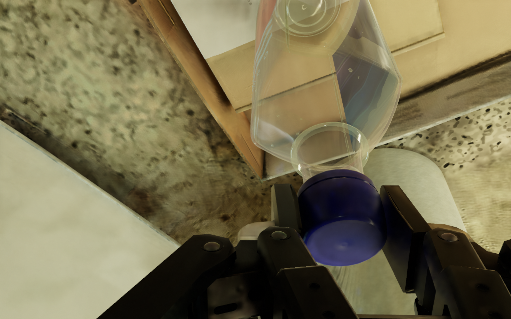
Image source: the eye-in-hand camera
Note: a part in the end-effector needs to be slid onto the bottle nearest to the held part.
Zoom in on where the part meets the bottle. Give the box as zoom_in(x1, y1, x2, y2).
zoom_in(270, 160, 390, 280)
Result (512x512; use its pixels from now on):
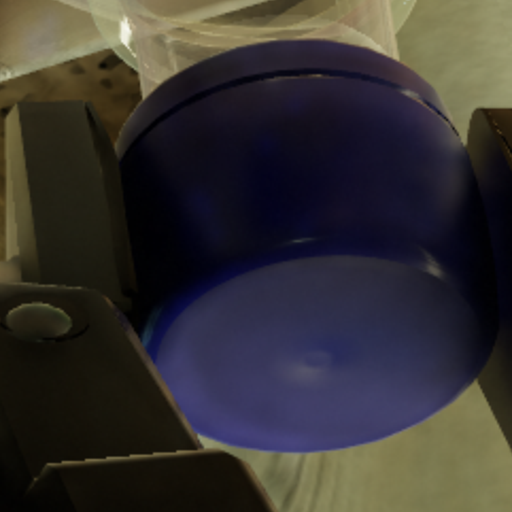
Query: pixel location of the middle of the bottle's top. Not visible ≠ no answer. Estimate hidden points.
(274, 112)
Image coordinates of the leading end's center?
(280, 155)
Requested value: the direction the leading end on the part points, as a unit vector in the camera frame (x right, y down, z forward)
[0.00, -0.68, 0.73]
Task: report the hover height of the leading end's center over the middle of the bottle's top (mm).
4.7 mm
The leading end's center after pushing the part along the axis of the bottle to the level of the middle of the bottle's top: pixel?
(274, 118)
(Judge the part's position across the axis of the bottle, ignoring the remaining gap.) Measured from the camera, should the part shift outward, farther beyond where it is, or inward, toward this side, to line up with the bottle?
Inward
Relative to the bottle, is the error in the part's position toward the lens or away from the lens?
Away from the lens
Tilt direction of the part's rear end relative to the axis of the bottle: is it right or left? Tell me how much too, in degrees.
right, 1 degree
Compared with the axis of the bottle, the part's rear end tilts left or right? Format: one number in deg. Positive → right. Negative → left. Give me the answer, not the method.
1
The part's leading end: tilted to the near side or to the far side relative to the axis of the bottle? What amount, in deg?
near side, 2 degrees
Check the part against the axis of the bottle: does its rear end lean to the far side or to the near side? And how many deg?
far side, 2 degrees
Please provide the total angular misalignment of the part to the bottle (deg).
3 degrees
